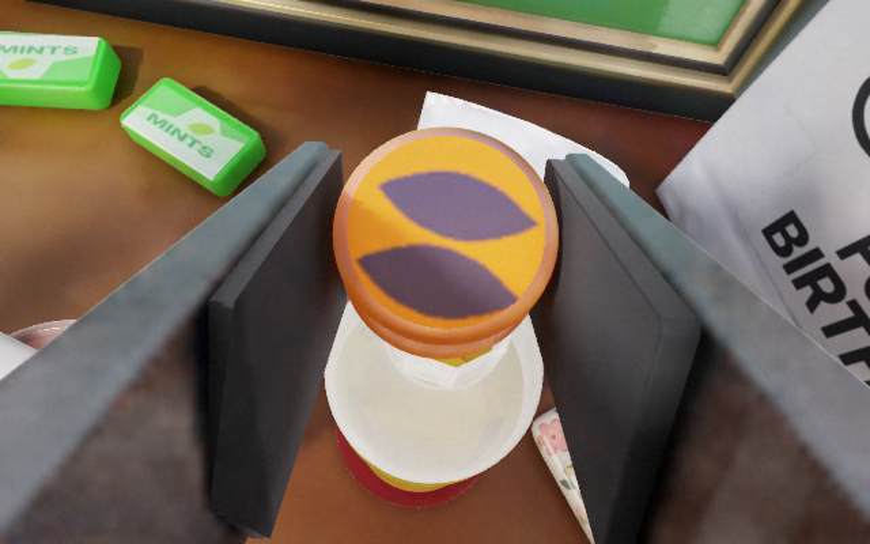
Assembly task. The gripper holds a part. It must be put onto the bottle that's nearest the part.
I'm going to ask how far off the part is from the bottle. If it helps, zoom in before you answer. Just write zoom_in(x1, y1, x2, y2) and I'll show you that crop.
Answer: zoom_in(280, 60, 670, 450)
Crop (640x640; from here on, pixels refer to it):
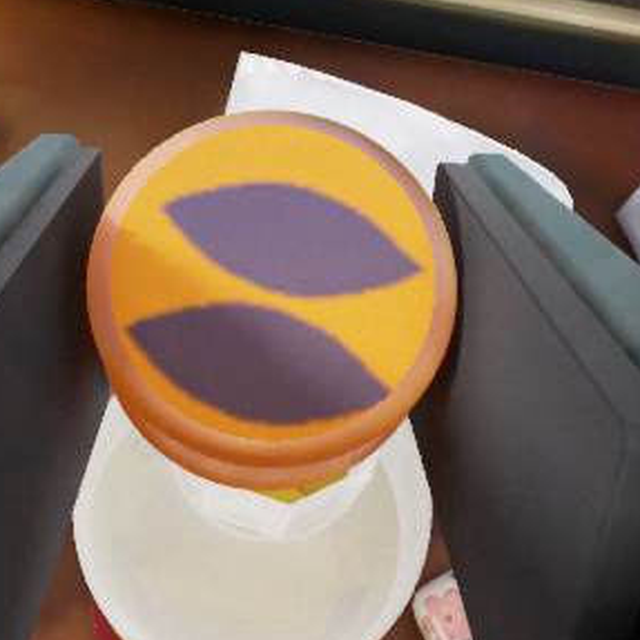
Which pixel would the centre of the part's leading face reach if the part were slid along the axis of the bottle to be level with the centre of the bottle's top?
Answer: (255, 380)
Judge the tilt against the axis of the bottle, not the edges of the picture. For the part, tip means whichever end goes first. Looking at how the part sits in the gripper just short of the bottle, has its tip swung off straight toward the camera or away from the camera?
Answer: Its tip has swung 10° away from the camera.
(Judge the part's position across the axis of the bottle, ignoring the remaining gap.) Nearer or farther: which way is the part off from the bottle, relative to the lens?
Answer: Farther
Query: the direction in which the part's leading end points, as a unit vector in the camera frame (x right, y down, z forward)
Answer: [-0.02, 0.19, 0.98]
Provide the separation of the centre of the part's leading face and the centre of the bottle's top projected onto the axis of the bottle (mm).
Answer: 17.2
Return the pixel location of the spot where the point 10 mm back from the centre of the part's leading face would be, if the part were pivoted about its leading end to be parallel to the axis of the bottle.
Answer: (273, 288)
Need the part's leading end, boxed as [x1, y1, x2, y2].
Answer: [104, 176, 426, 491]
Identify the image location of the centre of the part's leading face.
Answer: (265, 328)
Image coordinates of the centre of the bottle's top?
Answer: (281, 400)
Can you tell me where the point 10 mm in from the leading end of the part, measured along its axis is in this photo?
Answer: (269, 305)
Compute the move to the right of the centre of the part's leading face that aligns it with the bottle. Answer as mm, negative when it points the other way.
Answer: 3.7
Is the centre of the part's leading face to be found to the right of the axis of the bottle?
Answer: No
